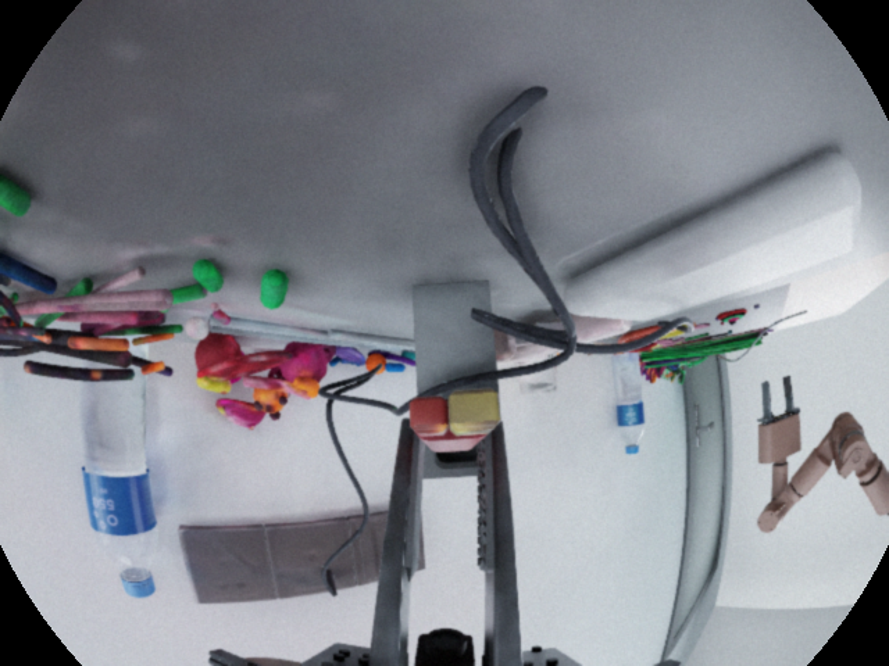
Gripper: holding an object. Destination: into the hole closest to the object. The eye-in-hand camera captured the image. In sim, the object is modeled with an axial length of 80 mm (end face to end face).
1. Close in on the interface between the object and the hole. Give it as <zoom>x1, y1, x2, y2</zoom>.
<zoom>370, 390, 540, 560</zoom>
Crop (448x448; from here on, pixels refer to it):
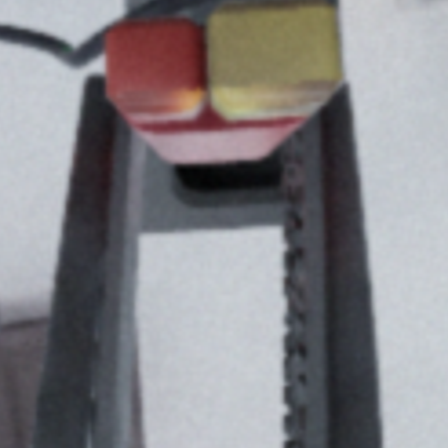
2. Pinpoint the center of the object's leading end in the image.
(215, 131)
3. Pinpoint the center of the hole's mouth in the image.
(236, 168)
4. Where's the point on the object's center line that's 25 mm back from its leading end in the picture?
(216, 116)
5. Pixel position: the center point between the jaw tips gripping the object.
(215, 118)
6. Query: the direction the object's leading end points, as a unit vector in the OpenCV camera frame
[0.02, 0.39, 0.92]
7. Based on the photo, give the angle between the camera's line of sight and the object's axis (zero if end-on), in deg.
4.8
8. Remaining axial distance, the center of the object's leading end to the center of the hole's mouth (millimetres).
Can't tell exactly when looking along the axis: about 0 to 14 mm. A look from the side would settle it.
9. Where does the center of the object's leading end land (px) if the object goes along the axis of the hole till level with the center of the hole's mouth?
(215, 129)
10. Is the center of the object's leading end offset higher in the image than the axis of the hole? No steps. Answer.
yes
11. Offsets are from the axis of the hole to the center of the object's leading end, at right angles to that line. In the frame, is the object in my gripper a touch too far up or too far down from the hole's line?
up
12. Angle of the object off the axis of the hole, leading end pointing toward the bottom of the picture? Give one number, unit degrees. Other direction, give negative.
11.0
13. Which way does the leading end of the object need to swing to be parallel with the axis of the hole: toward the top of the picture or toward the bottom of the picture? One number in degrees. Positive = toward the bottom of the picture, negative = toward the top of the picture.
-11.0
